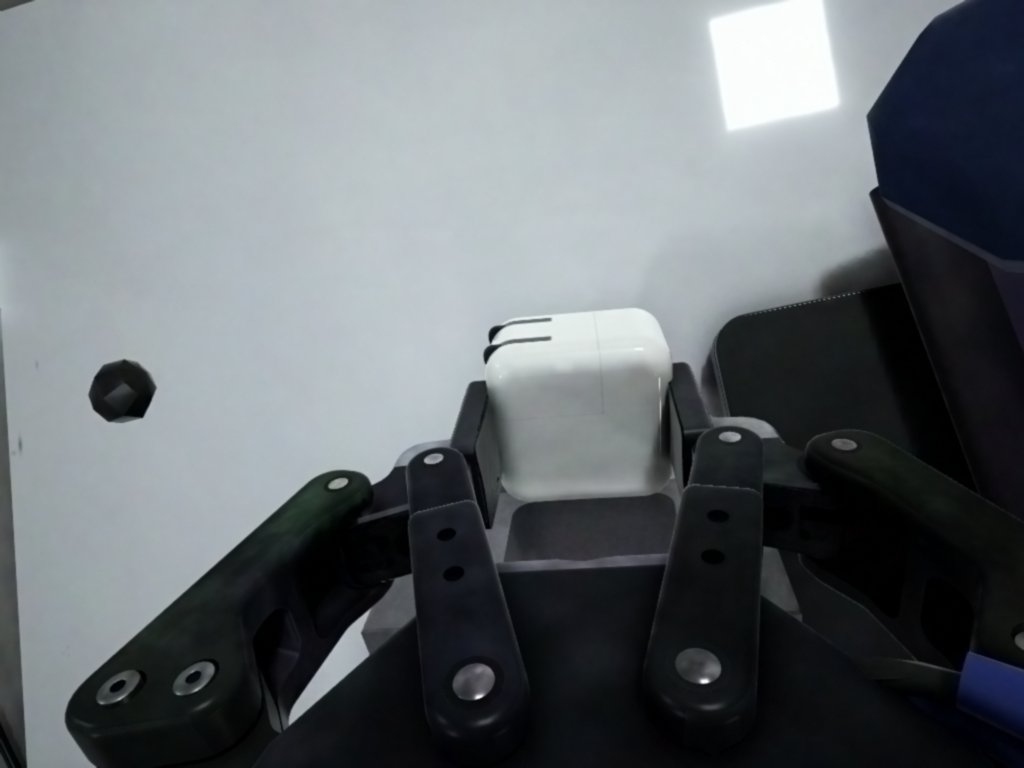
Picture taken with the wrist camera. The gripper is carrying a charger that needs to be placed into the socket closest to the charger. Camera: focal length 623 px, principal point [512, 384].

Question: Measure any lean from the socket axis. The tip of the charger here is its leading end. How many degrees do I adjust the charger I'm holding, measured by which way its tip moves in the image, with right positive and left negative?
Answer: 4.2°

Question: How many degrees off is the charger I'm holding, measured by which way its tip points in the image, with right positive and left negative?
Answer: -4.2°

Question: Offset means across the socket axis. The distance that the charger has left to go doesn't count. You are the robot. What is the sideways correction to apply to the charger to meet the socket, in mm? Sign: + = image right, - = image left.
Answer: -1 mm

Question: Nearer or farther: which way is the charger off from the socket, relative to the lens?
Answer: Farther

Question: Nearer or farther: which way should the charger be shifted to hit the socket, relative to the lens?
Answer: Nearer

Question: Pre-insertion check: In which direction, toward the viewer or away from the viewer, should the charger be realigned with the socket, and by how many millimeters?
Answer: Toward the viewer, 9 mm

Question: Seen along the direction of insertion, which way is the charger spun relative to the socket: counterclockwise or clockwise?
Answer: It's spun counterclockwise.

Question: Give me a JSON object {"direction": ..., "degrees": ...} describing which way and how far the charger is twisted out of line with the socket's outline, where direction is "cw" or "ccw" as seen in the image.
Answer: {"direction": "ccw", "degrees": 3.3}

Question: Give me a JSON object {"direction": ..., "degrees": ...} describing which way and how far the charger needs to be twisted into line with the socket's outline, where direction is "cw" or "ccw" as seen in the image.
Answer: {"direction": "cw", "degrees": 3.3}
